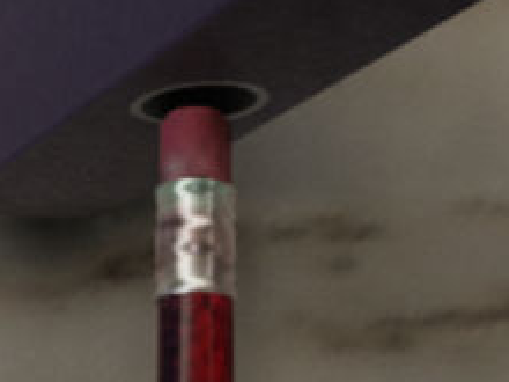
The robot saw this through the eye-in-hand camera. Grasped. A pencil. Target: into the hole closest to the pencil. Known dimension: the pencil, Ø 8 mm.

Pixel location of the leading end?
(196, 116)
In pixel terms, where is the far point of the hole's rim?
(201, 120)
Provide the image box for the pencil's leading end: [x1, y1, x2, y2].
[160, 103, 231, 129]
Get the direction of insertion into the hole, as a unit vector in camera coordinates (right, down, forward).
[-0.09, -0.94, 0.33]
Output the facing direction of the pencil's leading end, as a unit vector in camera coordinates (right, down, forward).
[-0.01, -0.91, 0.41]
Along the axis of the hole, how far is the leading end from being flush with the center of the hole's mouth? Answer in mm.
3.8 mm
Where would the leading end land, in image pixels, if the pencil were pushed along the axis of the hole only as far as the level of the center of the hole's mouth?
(192, 80)
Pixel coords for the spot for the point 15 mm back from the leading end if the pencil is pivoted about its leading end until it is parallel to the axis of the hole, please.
(209, 261)
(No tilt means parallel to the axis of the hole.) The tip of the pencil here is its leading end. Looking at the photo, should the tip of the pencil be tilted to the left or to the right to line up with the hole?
To the left.
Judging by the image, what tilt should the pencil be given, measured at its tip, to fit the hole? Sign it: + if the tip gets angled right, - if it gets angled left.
-5°
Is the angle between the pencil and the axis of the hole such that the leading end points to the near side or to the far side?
Far side
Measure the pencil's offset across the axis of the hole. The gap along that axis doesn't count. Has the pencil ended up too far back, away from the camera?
No
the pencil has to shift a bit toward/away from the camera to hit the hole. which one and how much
away, 8.1 mm
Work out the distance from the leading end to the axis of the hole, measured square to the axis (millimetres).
8.2
